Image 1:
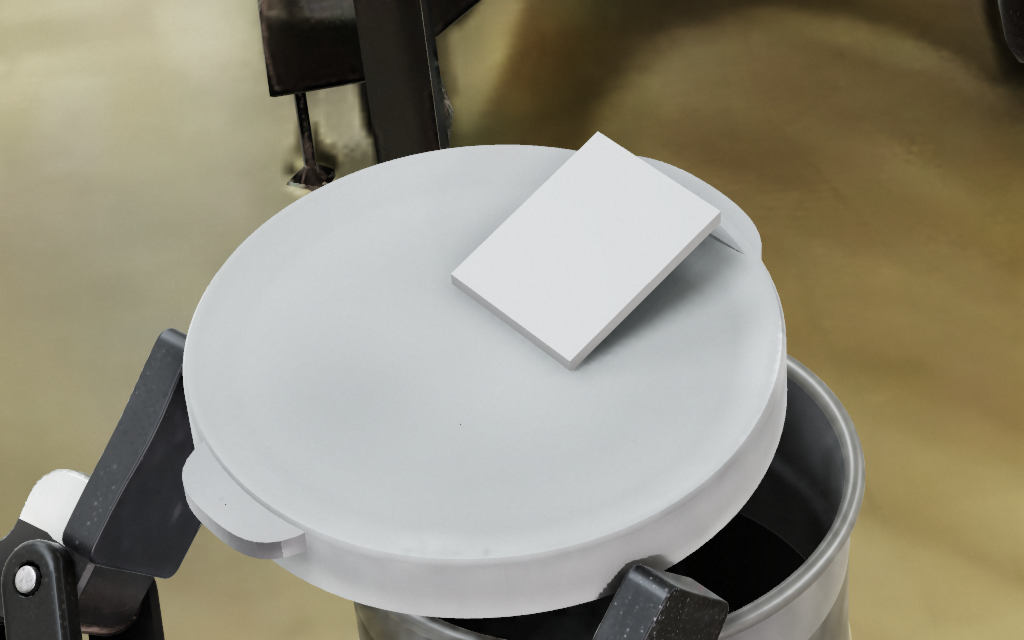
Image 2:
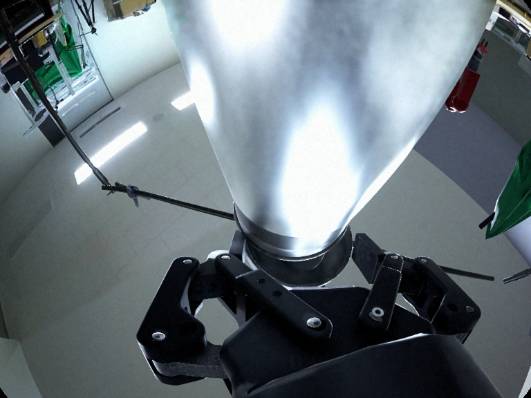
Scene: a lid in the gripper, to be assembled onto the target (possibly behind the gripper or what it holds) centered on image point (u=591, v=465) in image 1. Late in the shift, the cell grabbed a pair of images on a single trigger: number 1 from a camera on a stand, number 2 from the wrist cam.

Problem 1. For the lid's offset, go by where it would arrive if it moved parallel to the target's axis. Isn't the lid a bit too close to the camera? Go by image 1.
Yes

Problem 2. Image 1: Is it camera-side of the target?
Yes.

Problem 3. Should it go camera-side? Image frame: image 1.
No.

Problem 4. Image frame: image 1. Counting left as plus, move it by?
-14.3 mm

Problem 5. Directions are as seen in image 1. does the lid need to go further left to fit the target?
no

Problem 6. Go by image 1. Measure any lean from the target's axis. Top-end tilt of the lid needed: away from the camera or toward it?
The top end needs tilting 7° away from the camera.

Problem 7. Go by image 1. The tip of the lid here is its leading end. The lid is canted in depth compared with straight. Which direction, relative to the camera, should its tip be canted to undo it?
Toward the camera
